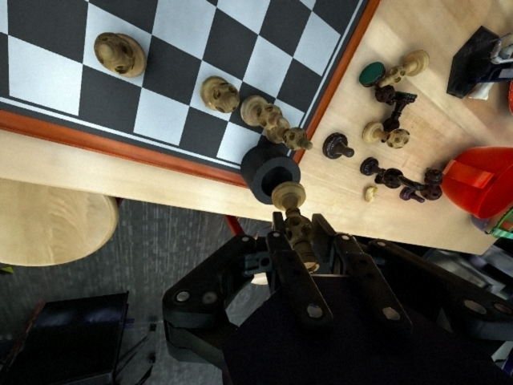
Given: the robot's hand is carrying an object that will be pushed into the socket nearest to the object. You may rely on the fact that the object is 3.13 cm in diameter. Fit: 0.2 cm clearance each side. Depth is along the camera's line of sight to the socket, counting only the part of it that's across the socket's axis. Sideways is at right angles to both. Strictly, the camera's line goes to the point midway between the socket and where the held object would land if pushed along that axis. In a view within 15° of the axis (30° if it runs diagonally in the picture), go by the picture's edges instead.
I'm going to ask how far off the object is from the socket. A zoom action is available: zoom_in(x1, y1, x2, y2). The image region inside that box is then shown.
zoom_in(240, 120, 410, 290)
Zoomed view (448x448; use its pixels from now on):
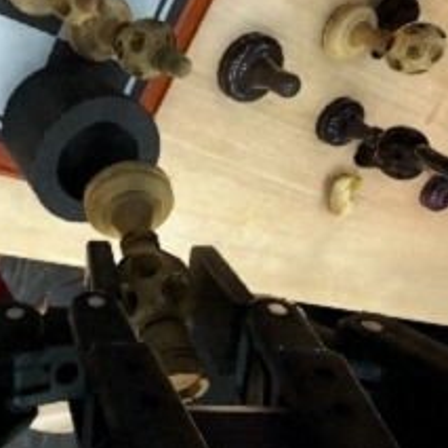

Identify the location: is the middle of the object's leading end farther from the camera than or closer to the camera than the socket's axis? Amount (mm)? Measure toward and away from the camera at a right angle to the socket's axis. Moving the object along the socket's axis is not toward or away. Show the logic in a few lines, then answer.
Leading end at (126, 192), socket at (98, 163)
Gap along the axis ≈ 24.9 mm
Pushed straight in, it lands at (97, 162)
Its miss has a component of 1.5 px closer to the camera
Scale that way ≈ 2.03 px/mm
Offset = 1.5 / 2.03 = 0.7 mm
Final answer: 0.7 mm closer

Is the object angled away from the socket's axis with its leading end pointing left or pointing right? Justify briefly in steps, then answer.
Leading end at (126, 192)
50 mm back along its center line: (157, 308)
If it were straight, that would be at (207, 277)
The difference has a component of 58.0 px left
At about 3.52 px/mm, that's 58.0 / 3.52 = 16.5 mm
Its rear end leans asin(16.5 / 50) = 19° that way, so its leading end points right
Final answer: right
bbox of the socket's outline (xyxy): [57, 121, 138, 202]
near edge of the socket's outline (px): (72, 135)
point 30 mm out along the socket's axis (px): (134, 200)
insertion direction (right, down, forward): [-0.33, -0.47, 0.82]
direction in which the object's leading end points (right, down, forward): [-0.07, -0.66, 0.75]
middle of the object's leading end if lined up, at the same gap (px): (127, 193)
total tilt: 19°
